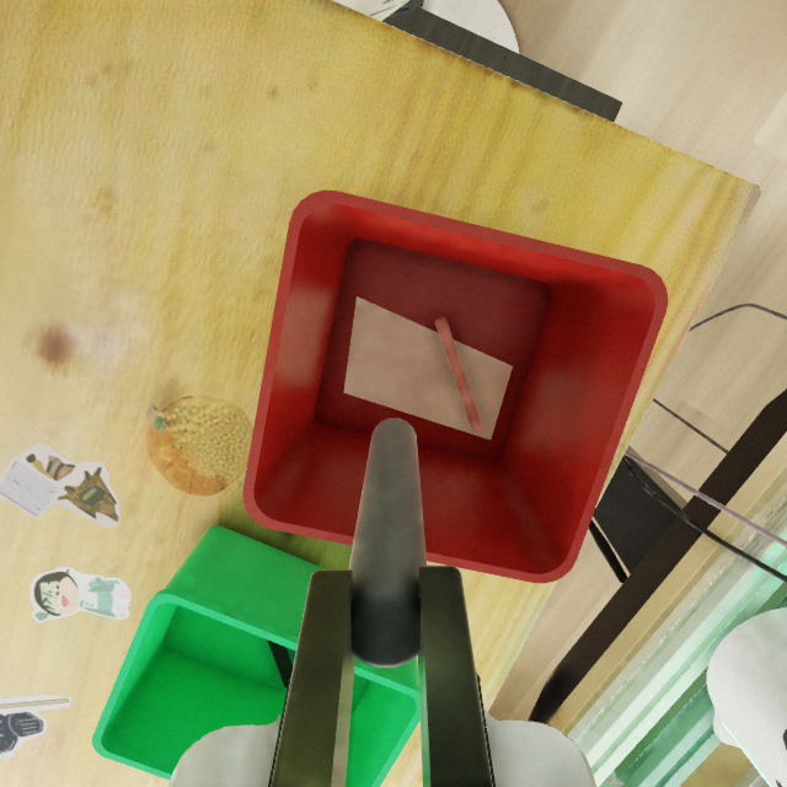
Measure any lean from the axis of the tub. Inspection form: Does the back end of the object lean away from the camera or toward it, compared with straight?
The back end leans 1.8° toward the camera.

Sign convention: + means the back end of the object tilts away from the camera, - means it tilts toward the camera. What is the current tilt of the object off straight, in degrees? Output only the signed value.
-1.8

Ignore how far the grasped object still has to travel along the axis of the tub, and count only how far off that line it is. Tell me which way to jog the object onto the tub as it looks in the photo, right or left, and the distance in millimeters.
Right, 19 millimeters

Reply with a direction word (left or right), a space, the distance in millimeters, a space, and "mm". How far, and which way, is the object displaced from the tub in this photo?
left 19 mm

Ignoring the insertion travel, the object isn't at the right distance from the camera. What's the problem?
It's too far from the camera.

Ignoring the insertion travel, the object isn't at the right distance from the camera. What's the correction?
Bring it closer to the camera.

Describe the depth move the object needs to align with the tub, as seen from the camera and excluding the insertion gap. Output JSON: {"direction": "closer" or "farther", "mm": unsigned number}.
{"direction": "closer", "mm": 6}
